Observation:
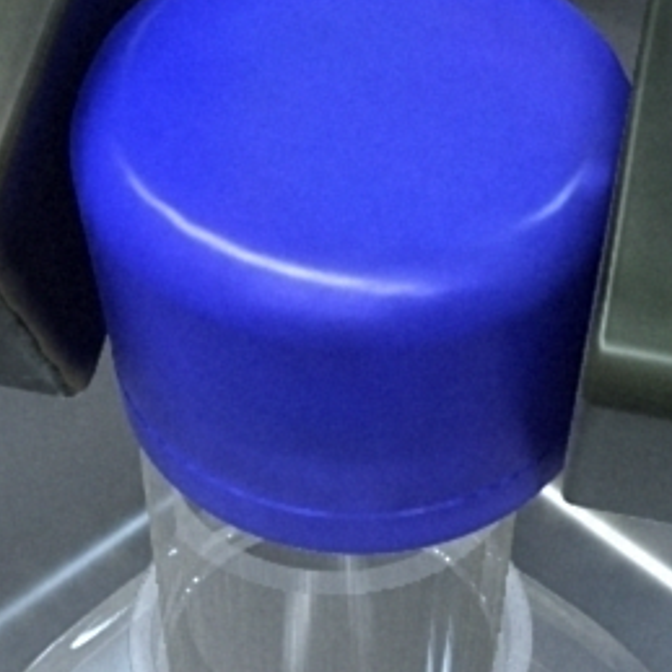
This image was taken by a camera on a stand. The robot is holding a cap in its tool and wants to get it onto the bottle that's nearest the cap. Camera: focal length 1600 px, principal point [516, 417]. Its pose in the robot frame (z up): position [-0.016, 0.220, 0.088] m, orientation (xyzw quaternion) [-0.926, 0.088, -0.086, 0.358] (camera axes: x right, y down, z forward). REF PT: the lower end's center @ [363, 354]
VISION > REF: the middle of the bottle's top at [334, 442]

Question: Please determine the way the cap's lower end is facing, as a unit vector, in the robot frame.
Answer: [0.05, 0.09, -0.99]
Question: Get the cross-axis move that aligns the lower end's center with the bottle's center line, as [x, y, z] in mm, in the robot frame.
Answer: [-1.6, 0.8, 0.0]
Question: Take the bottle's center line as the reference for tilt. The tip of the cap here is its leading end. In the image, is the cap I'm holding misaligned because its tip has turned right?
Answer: Yes
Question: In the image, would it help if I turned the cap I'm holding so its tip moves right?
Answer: No
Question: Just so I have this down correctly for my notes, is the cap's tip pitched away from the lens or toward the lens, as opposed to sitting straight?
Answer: Away
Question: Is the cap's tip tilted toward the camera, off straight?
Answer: No.
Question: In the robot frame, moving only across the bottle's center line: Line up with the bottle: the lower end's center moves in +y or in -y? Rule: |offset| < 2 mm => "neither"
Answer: neither
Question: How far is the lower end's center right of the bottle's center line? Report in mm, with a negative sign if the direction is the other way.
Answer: 2
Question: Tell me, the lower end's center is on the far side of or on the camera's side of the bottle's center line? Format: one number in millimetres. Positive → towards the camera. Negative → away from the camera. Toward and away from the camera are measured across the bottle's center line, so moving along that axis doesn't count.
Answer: 1
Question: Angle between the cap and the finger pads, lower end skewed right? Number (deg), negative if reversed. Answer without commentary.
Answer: 0
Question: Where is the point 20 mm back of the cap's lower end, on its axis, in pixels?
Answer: [361, 113]
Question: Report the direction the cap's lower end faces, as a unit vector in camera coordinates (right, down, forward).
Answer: [-0.07, 0.60, 0.80]
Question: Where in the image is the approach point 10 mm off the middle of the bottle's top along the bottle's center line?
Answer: [336, 334]
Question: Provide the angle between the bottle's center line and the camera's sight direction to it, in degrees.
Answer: 42°
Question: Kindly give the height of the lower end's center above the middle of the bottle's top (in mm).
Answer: 9 mm
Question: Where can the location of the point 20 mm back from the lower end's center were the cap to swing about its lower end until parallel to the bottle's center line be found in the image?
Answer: [373, 89]
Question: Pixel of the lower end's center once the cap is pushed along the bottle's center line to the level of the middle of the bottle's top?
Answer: [360, 448]
